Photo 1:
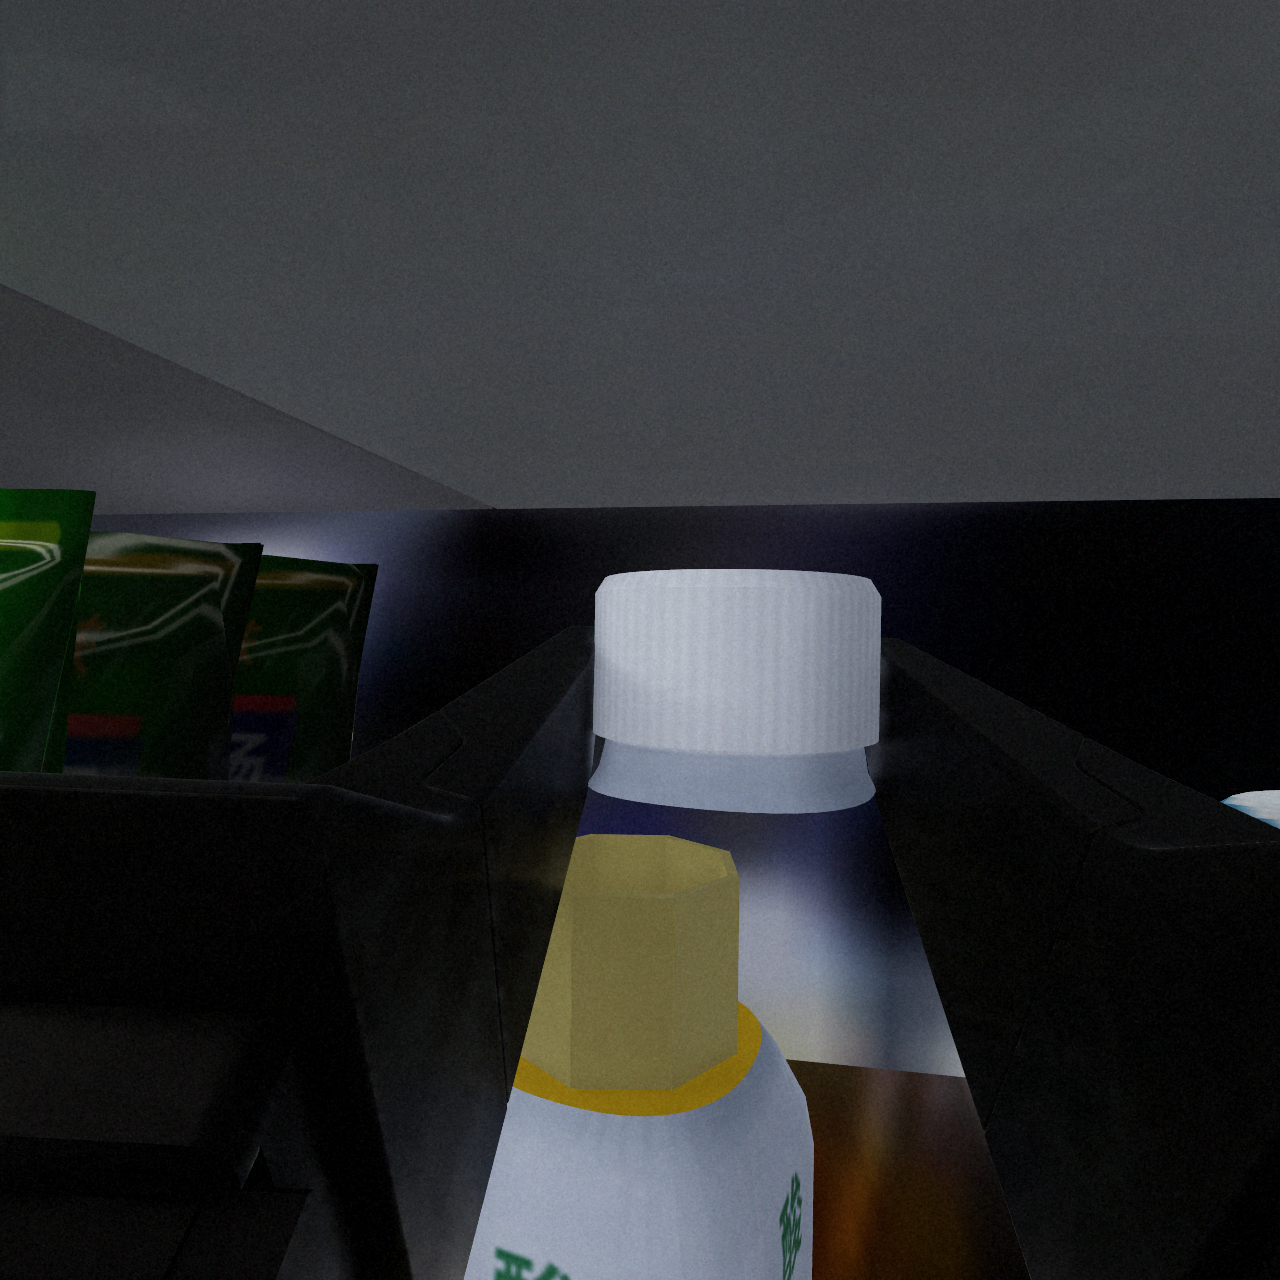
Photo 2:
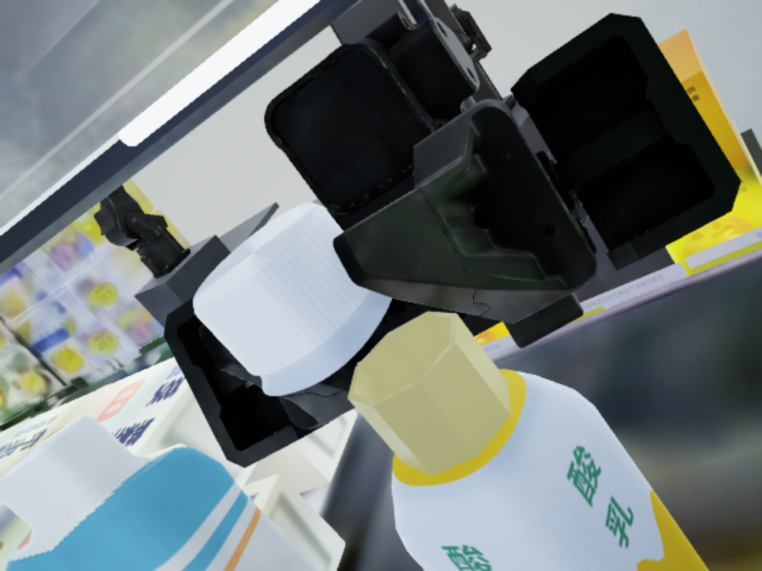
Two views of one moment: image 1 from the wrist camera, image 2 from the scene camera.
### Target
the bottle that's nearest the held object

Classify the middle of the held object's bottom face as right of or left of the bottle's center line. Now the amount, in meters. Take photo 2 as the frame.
0.0105 m left

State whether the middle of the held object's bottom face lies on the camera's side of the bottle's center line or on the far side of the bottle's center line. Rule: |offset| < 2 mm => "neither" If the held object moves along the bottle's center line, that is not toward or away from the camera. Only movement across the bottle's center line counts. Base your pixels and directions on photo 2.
far side

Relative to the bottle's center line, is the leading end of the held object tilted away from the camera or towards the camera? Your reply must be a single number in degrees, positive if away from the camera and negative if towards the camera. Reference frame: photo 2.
0

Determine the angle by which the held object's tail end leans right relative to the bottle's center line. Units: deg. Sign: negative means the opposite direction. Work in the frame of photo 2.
-1
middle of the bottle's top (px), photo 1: (627, 861)
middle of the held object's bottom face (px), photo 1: (731, 782)
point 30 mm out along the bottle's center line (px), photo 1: (630, 640)
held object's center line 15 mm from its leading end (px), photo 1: (734, 668)
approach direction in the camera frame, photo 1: [-0.01, 1.00, 0.01]
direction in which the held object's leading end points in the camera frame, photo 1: [-0.02, 1.00, 0.00]
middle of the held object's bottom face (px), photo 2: (326, 337)
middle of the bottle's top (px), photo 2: (401, 356)
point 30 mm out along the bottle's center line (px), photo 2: (321, 256)
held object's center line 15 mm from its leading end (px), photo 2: (286, 290)
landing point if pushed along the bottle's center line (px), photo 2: (356, 372)
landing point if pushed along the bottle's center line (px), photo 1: (730, 870)

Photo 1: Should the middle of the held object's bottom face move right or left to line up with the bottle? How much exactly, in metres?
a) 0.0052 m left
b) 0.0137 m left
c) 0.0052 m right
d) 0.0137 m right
b
